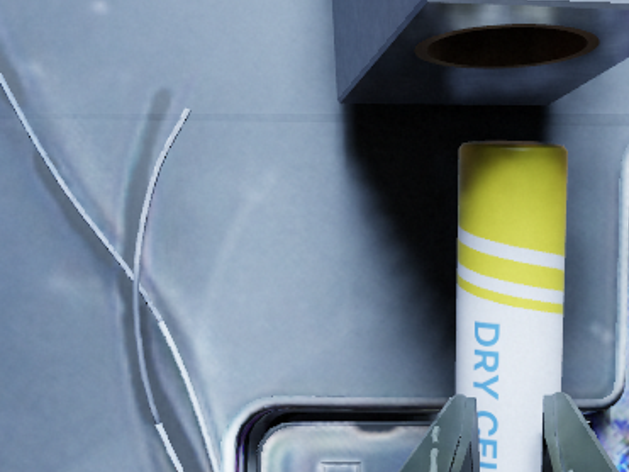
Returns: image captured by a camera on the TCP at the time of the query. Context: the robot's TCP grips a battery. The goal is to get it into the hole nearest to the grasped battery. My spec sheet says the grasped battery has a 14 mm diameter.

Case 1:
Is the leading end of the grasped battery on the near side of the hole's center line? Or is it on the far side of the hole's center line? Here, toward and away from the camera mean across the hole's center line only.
far side
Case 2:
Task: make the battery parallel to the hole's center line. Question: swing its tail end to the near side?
yes
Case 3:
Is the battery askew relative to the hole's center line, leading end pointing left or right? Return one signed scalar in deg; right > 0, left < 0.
+4.4
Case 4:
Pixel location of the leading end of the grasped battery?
(513, 141)
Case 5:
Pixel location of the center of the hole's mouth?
(507, 47)
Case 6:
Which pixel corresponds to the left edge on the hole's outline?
(426, 52)
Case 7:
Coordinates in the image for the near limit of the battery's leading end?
(512, 143)
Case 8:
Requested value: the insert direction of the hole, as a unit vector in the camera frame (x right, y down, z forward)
[-0.05, -1.00, 0.02]
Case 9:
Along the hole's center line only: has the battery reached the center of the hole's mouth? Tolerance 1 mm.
no
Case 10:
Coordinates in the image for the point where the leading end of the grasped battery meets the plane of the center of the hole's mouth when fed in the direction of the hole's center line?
(509, 63)
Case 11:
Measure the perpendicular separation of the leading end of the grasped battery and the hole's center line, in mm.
8
